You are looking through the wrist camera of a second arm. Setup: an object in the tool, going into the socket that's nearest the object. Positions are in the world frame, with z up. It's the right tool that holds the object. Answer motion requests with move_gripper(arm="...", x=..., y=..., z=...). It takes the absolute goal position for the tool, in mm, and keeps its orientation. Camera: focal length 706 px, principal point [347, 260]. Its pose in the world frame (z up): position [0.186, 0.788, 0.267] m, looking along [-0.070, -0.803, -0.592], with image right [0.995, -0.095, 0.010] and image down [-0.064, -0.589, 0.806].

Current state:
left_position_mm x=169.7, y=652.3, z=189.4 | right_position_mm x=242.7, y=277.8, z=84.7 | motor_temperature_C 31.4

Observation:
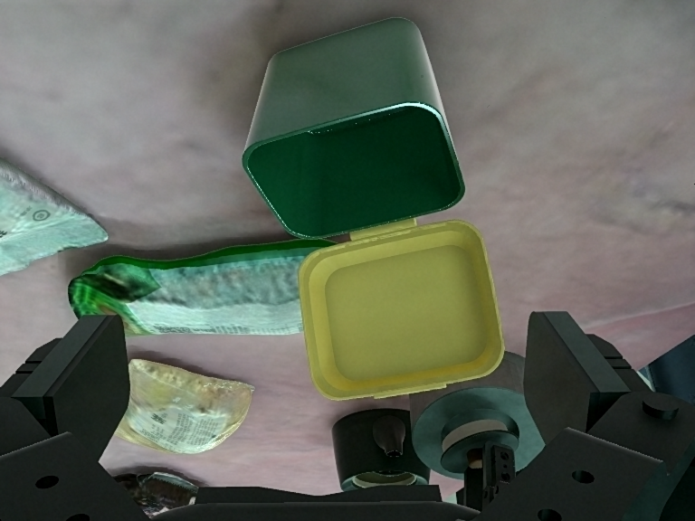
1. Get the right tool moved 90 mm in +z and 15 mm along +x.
move_gripper(arm="right", x=257.7, y=277.8, z=174.7)
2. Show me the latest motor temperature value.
31.4 C
